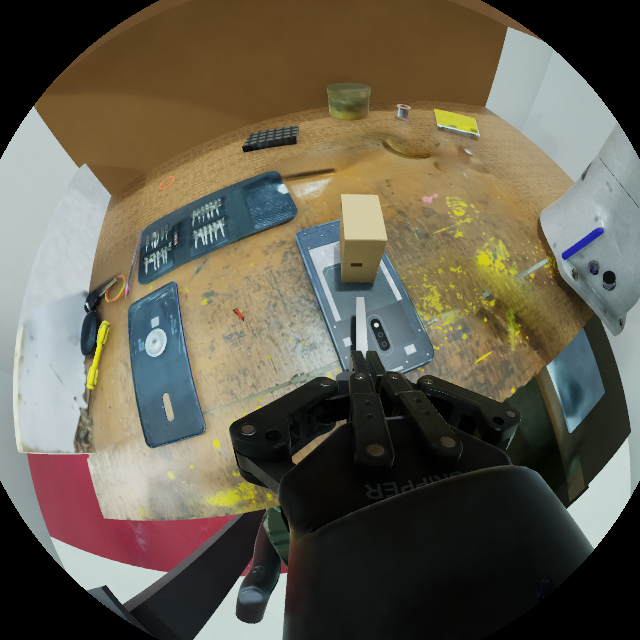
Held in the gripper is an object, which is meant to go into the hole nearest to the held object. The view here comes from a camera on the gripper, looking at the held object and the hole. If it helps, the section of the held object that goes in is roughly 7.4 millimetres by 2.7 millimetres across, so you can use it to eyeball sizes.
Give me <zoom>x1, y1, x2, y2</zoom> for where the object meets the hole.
<zoom>280, 250, 390, 360</zoom>
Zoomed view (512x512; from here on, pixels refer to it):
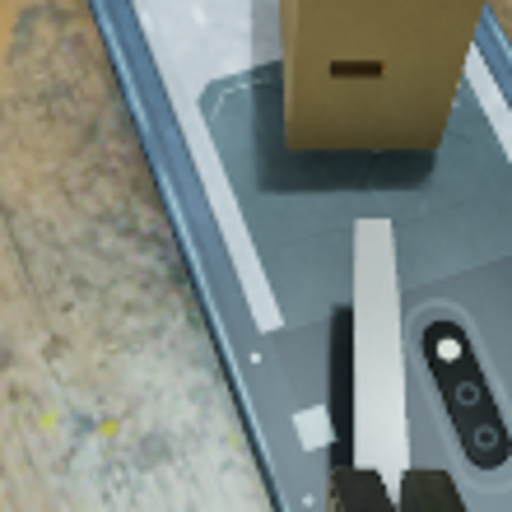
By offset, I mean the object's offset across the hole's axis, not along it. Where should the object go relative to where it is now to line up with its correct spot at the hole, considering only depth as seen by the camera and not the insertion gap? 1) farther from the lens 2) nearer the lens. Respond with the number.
2
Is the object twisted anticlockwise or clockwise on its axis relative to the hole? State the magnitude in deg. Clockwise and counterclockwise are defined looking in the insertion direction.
Hard to tell from this view: probably between 19° clockwise and 28° anticlockwise. A closer look or another angle would help.
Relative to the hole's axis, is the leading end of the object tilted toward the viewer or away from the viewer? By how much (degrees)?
2° toward
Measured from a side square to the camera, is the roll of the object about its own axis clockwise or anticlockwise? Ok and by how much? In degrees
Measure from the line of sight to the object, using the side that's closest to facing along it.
Can't tell exactly from this view: probably between 16° clockwise and 31° anticlockwise. A closer look or another angle would help.
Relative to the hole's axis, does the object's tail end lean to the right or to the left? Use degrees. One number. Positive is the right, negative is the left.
-1
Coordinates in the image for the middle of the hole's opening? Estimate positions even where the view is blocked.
[356, 69]
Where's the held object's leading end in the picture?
[373, 220]
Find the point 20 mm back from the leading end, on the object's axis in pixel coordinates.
[378, 337]
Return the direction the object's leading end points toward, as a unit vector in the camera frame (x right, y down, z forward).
[0.02, -0.95, 0.31]
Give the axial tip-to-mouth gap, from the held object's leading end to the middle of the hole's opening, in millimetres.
28.0
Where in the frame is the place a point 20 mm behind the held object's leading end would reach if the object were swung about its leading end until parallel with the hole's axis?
[381, 335]
